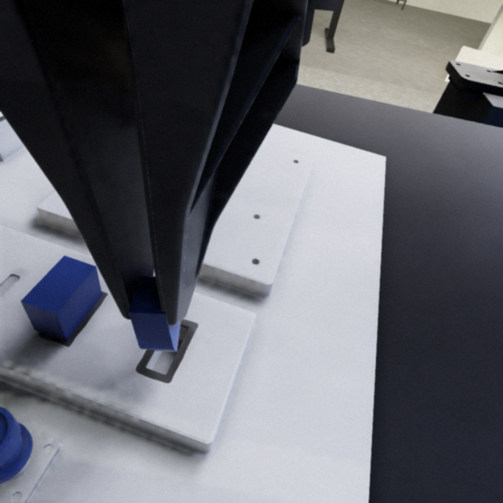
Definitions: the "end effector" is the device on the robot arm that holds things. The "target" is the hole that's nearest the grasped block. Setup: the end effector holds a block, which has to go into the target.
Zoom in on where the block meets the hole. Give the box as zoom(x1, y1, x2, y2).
zoom(60, 250, 260, 450)
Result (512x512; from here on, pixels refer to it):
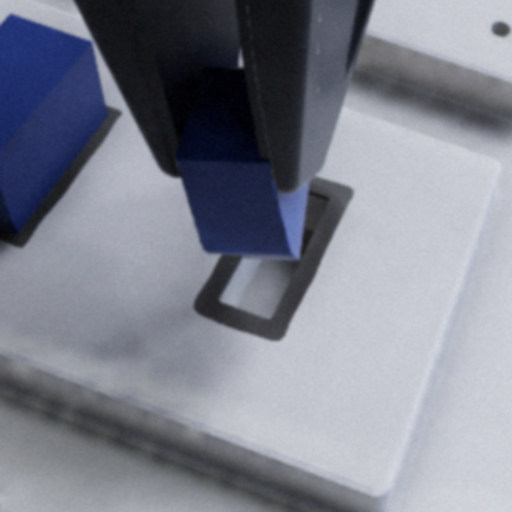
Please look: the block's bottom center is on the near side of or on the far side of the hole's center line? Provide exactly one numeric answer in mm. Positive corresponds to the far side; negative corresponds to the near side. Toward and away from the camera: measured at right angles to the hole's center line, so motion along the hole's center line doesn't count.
0.4
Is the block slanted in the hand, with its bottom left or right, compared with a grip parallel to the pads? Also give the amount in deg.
0 degrees
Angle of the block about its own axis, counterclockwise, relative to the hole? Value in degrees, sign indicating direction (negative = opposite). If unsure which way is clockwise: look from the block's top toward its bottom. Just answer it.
16
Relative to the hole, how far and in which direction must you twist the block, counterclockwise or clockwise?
Twist it 16° clockwise.
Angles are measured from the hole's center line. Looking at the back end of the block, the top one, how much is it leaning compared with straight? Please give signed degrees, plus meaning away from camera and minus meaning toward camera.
-17°
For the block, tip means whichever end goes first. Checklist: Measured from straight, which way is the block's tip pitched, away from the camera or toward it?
The tip is pitched 17° away from the camera.
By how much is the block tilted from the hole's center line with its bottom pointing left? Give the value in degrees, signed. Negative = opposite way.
-12
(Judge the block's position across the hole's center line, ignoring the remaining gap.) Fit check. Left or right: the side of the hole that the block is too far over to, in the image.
Right
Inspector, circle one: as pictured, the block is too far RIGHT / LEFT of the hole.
Right
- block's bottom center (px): [282, 183]
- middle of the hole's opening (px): [277, 246]
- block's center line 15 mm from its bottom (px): [254, 146]
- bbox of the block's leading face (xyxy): [244, 111, 318, 260]
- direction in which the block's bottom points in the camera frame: [0.01, 0.44, 0.90]
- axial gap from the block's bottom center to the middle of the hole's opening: 14.8 mm
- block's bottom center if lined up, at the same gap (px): [277, 186]
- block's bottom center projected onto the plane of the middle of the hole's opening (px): [282, 243]
